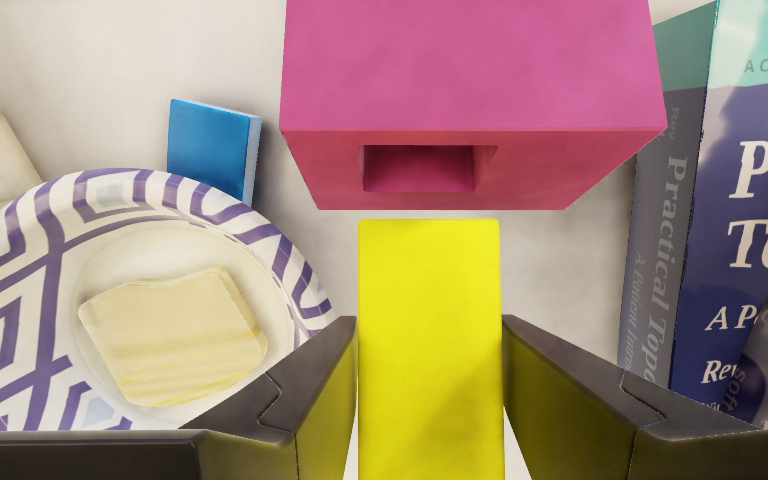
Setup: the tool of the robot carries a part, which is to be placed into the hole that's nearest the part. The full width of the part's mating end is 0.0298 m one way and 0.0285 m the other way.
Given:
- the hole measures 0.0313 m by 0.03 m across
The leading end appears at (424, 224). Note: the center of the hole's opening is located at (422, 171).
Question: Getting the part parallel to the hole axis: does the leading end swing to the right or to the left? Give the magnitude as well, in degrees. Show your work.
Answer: Leading end at (424, 224)
50 mm back along its center line: (425, 440)
If it were straight, that would be at (428, 451)
The difference has a component of 2.7 px to the left
At about 4.53 px/mm, that's 2.7 / 4.53 = 0.6 mm
Its rear end leans asin(0.6 / 50) = 1° that way, so its leading end points to the right
Answer: 1 degree left
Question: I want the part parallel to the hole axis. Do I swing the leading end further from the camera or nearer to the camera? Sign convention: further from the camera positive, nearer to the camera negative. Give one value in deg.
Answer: 10
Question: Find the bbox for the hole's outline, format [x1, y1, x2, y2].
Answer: [356, 145, 500, 191]
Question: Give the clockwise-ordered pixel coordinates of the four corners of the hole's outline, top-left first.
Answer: (356, 145), (500, 145), (474, 191), (363, 191)
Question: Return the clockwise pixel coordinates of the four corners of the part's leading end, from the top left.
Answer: (357, 218), (501, 217), (476, 230), (365, 230)
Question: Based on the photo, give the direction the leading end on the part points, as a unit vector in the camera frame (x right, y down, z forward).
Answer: [0.00, -1.00, 0.07]
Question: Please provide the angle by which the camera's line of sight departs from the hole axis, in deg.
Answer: 68
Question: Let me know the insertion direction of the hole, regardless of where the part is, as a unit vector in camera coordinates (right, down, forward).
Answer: [0.00, -0.97, 0.24]
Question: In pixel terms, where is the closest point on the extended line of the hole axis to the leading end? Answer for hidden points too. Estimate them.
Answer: (423, 227)
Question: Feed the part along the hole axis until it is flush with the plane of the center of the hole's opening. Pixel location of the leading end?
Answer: (423, 168)
